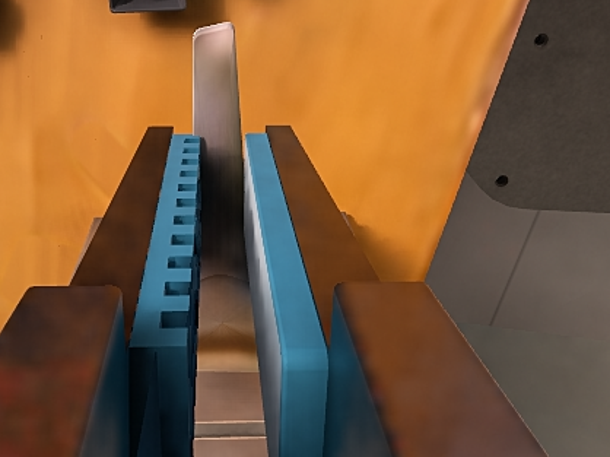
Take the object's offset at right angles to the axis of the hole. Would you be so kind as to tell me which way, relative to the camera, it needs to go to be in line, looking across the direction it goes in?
Toward the camera
